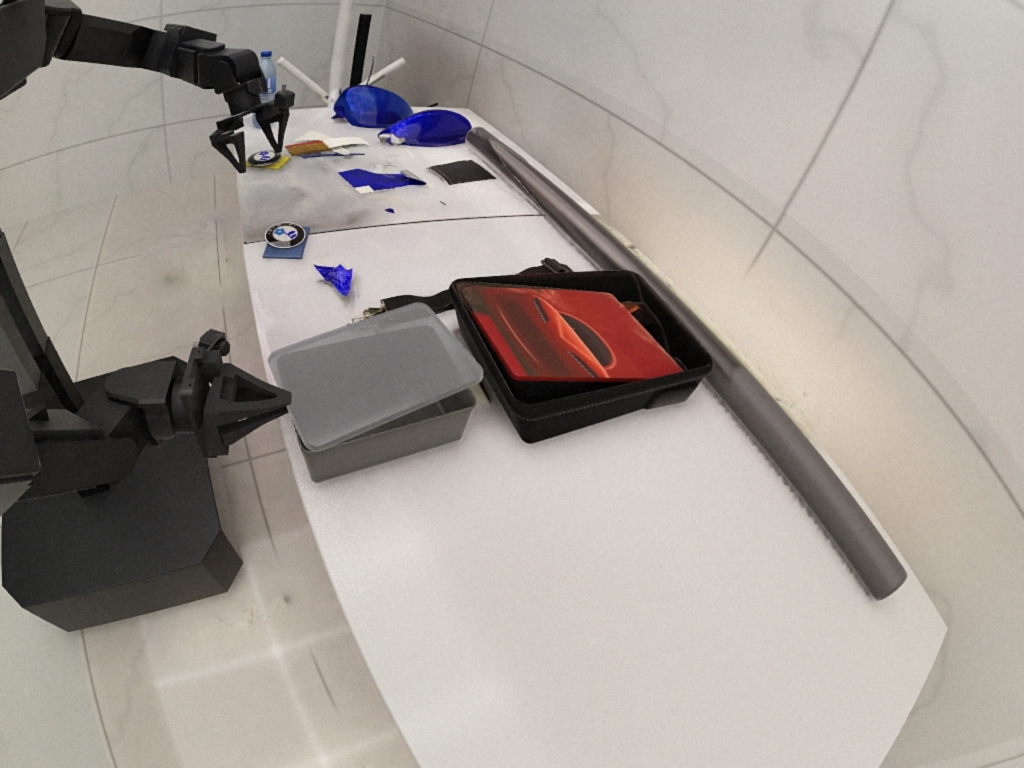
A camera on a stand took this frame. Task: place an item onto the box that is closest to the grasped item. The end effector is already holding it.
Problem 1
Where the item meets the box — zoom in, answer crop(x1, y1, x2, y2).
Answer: crop(160, 170, 540, 550)
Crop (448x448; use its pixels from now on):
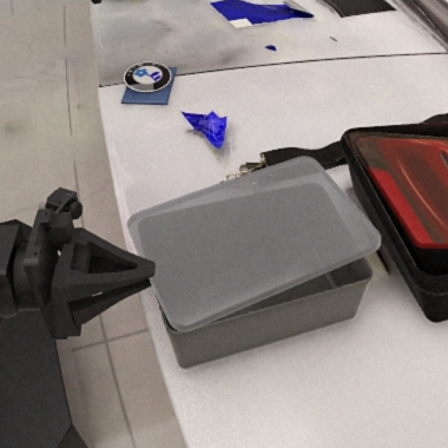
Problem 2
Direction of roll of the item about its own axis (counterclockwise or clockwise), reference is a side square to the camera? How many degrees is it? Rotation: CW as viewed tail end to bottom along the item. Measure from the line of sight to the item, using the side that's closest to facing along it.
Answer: counterclockwise, 22°
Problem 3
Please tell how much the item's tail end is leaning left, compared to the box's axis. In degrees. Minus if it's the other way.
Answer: 5
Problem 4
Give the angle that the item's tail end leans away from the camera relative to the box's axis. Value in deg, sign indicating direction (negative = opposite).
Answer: 1
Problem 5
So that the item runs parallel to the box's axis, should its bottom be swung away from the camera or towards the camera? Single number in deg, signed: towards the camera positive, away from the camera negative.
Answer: -1
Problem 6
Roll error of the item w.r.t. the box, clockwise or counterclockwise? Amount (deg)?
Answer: counterclockwise, 7°
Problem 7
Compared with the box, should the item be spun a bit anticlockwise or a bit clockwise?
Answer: clockwise
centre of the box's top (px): (252, 248)
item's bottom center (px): (251, 234)
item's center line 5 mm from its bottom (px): (250, 230)
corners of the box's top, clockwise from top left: (135, 219), (319, 180), (378, 278), (168, 336)
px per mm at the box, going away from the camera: 0.8
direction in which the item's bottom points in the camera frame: [-0.16, 0.67, 0.72]
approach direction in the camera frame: [-0.25, 0.65, 0.72]
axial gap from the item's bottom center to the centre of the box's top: 2.0 cm
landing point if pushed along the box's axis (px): (250, 249)
